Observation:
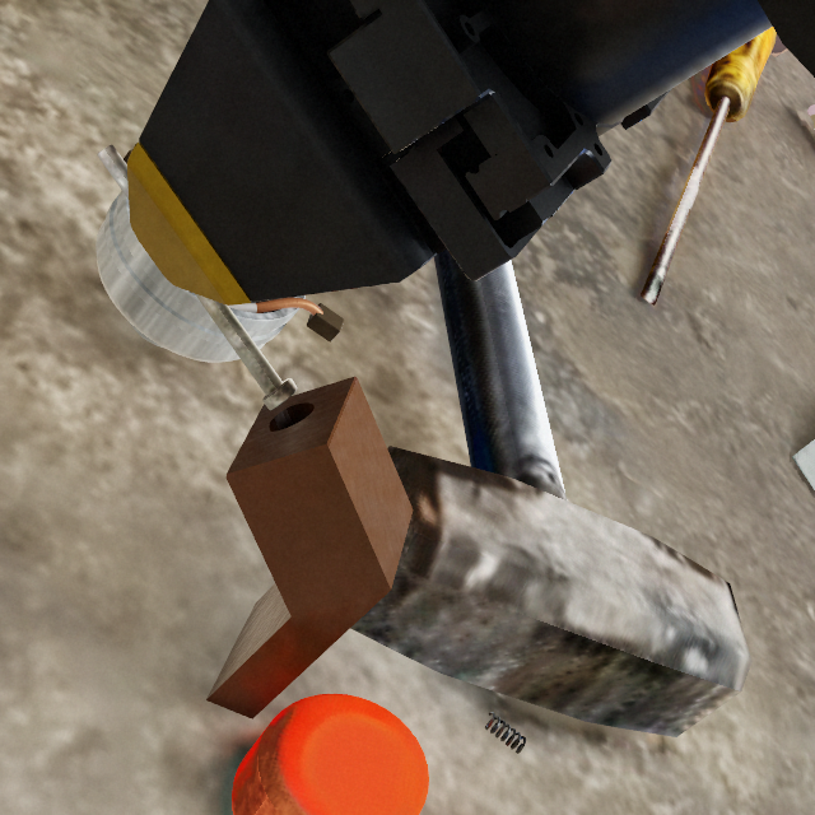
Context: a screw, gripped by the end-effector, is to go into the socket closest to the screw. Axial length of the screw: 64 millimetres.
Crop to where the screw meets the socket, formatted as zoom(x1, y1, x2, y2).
zoom(190, 290, 380, 480)
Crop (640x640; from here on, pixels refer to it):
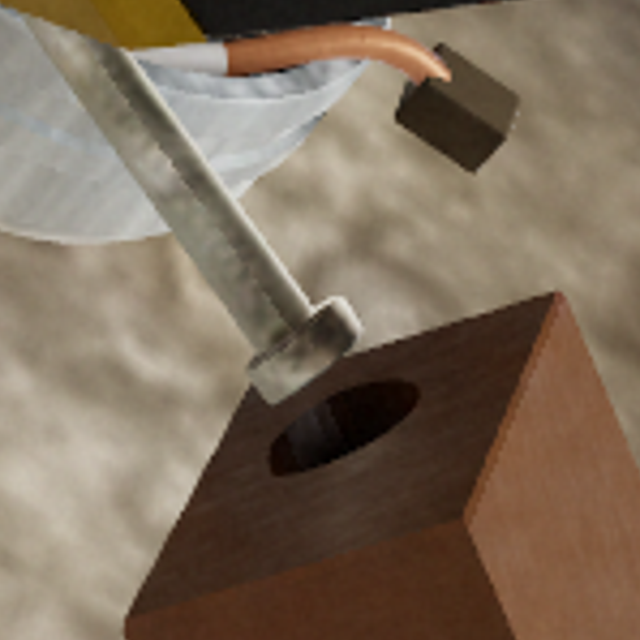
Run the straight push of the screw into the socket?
Not yet. Swing the screw's tail end 12° right and 11° toward the camera, pivoting on its leading end. Then guide it straight in.
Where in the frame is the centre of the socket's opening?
(344, 423)
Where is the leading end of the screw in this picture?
(320, 367)
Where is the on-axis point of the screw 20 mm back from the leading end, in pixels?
(135, 109)
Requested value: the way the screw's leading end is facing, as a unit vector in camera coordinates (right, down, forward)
[0.57, 0.81, 0.16]
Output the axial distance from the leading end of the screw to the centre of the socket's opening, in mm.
4.1 mm
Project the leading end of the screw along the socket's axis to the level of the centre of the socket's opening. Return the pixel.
(345, 423)
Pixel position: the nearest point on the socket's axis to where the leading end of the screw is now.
(319, 368)
